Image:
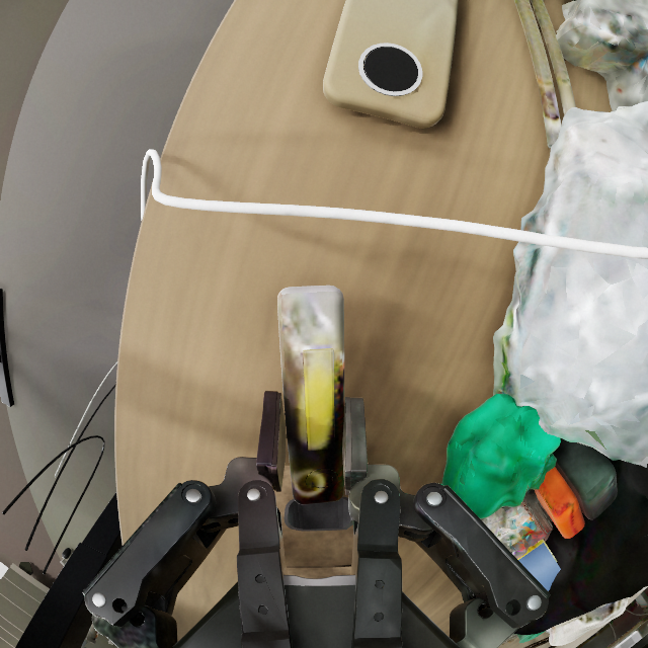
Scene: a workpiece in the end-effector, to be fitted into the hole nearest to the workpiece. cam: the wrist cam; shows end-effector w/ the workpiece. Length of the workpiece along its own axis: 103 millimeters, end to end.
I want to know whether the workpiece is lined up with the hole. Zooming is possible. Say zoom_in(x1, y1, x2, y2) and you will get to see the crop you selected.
zoom_in(170, 290, 470, 590)
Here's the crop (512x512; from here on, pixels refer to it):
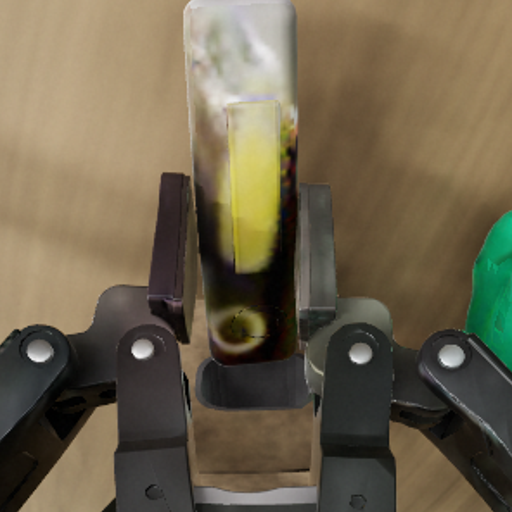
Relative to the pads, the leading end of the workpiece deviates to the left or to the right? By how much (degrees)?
0°
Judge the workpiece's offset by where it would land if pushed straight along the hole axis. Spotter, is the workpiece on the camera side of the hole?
No
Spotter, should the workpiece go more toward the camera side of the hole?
Yes
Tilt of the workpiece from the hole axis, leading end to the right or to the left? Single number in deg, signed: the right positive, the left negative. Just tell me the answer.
-1
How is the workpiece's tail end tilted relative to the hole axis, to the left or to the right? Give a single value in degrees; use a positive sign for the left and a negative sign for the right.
-1
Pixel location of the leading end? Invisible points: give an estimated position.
(253, 353)
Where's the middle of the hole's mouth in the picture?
(256, 380)
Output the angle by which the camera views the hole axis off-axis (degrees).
43°
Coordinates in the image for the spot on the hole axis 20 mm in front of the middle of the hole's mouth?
(252, 331)
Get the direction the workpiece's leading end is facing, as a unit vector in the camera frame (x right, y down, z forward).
[0.02, 0.97, 0.23]
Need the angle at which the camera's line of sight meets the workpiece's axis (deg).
46°
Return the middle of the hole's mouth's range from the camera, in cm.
16.6 cm
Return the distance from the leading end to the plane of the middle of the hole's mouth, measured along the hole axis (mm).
2.3 mm
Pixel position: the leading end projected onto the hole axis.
(255, 375)
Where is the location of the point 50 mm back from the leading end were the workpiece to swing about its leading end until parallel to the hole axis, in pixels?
(244, 210)
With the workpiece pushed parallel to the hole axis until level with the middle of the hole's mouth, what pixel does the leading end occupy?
(253, 358)
